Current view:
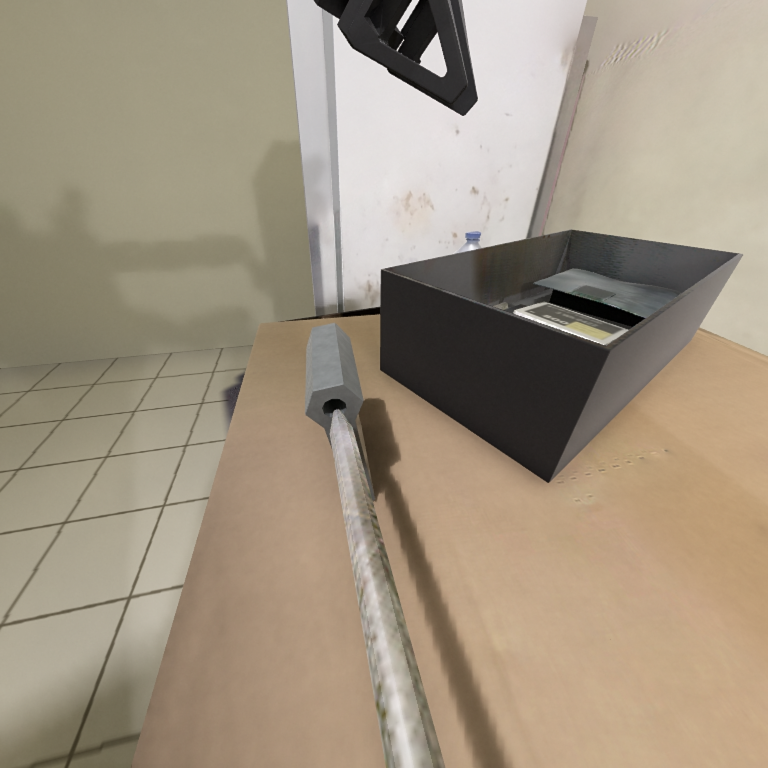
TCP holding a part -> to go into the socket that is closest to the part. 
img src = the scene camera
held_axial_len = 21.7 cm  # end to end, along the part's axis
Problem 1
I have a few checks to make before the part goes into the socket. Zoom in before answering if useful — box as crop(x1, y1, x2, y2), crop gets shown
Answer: crop(300, 380, 410, 490)
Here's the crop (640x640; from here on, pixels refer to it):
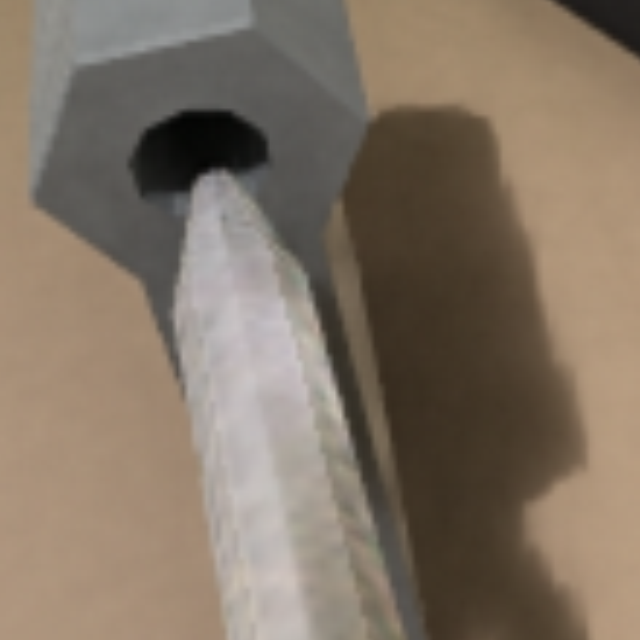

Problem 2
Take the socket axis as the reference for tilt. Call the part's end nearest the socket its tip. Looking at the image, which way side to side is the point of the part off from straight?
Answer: Left

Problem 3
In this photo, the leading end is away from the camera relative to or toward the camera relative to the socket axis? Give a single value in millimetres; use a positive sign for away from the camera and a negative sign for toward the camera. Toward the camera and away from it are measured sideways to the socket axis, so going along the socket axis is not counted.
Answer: 0.1

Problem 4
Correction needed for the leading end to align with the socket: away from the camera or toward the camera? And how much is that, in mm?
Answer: Toward, 0.1 mm

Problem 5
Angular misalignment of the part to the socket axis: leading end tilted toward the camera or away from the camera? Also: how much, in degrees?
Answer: Away, 5 degrees

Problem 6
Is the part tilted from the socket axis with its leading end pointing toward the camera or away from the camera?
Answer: Away

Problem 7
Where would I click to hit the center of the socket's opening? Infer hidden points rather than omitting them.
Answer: (201, 164)

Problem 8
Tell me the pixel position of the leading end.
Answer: (217, 190)

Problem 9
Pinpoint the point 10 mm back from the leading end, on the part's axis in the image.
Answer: (249, 332)

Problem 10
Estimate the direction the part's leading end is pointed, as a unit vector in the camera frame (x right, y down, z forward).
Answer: [-0.25, -0.48, 0.84]

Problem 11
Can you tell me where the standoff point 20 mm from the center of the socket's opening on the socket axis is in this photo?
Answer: (234, 515)

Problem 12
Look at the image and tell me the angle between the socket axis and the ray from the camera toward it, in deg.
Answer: 38 degrees

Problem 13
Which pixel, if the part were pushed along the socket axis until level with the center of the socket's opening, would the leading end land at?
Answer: (214, 165)

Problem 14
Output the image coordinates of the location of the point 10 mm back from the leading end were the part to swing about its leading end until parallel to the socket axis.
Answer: (233, 352)
